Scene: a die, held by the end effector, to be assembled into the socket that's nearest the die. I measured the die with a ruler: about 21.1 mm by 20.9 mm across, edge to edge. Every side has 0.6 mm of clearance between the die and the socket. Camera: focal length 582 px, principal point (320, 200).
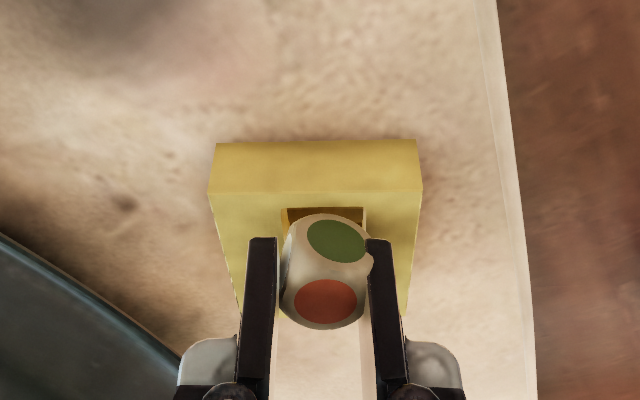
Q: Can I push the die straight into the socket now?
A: Not yet. Swing the die's rear end 12° away from the camera, pivoting on its leading end. Roll it 18° counterclockwise, as seen from its rear end. Then push it straight in.

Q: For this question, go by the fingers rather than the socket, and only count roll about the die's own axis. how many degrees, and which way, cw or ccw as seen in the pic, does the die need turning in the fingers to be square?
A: 14° ccw

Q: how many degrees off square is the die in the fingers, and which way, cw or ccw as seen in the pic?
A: 14° cw

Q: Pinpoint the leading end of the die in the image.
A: (323, 243)

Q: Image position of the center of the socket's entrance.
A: (324, 234)

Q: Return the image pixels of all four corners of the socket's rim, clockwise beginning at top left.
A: (279, 207), (366, 206), (364, 257), (286, 259)

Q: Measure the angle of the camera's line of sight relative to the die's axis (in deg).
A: 41

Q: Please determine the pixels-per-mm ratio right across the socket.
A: 3.7

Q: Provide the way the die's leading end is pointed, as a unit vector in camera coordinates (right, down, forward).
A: [-0.01, -0.59, 0.81]

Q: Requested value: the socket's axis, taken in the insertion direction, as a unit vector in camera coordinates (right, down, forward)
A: [0.01, -0.75, 0.66]

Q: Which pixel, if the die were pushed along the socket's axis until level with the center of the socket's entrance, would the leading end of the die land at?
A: (323, 233)

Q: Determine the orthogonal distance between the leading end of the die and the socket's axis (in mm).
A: 0.2
